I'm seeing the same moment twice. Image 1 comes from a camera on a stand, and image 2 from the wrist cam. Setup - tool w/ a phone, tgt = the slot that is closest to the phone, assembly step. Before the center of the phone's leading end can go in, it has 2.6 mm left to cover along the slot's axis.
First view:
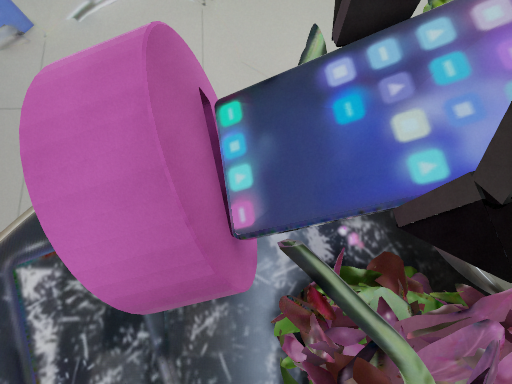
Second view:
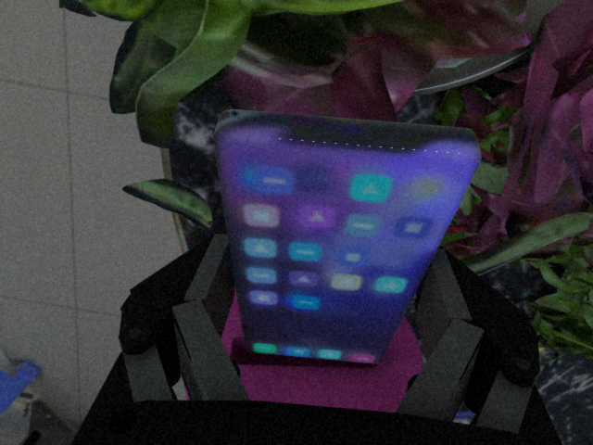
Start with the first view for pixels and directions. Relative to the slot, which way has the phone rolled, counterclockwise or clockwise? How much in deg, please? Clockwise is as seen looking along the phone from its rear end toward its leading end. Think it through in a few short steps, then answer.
Across its leading end, its midline runs from (217, 106) to (237, 239)
Matched to the slot, that would run from (216, 105) to (238, 239)
So it's rolled about 2° clockwise
Answer: Clockwise, 2°
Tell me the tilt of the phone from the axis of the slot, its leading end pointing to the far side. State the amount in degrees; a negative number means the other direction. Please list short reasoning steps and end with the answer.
If it were straight, the phone would be seen about 77° from end-on
It's seen about 66° from end-on
Its rear end leans 77 - 66 = 11° to the near side, so its leading end points to the far side
Answer: +11
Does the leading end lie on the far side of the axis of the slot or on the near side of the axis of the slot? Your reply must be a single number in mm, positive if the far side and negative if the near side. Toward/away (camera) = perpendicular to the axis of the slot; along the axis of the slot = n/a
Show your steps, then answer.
The first view: leading end at (226, 168), slot at (219, 160)
The second view: leading end at (312, 349), slot at (303, 351)
Let g be the gap along the axis, d the offset away from the first view's camera, and s the offset downward in the first view
s ≈ 4.5 mm
In the first view it looks 2.1 mm out along the axis: 0.97 g + 0.24 d = 2.1
In the second view it looks 1.3 mm out along the axis: 0.55 g + 0.79 d + 0.27 s = 1.3
Solving: g = 2.6 mm, d = -1.7 mm
Answer: -1.7
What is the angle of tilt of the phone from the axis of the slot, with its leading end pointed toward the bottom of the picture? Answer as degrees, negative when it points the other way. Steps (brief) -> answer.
Leading end at (226, 168)
50 mm back along its center line: (336, 133)
If it were straight, that would be at (335, 135)
The difference has a component of 2.0 px toward the top of the picture
At about 2.44 px/mm, that's 2.0 / 2.44 = 0.8 mm
Its rear end leans asin(0.8 / 50) = 1° that way, so its leading end points toward the bottom of the picture
Answer: +1
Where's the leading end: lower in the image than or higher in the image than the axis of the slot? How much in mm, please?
Lower, 4.5 mm
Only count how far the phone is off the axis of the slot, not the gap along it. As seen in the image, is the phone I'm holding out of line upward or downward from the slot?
downward
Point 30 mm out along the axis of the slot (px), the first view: (282, 141)
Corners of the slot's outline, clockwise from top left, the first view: (198, 84), (210, 101), (240, 238), (231, 236)
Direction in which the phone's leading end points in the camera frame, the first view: [-0.91, 0.25, 0.34]
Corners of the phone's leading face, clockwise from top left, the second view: (248, 333), (378, 345), (379, 365), (245, 352)
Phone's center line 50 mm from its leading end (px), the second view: (320, 300)
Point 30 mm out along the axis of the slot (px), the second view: (302, 313)
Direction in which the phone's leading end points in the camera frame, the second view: [-0.03, 0.62, 0.79]
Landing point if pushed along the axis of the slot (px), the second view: (312, 352)
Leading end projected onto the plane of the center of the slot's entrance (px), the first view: (221, 170)
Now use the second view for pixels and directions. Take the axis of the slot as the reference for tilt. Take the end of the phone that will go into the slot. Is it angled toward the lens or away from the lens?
Away from the lens
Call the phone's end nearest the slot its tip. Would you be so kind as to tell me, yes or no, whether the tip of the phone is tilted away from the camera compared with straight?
Yes
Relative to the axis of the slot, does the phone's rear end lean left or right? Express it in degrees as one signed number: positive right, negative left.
+3
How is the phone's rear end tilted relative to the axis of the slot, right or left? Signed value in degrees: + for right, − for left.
+3
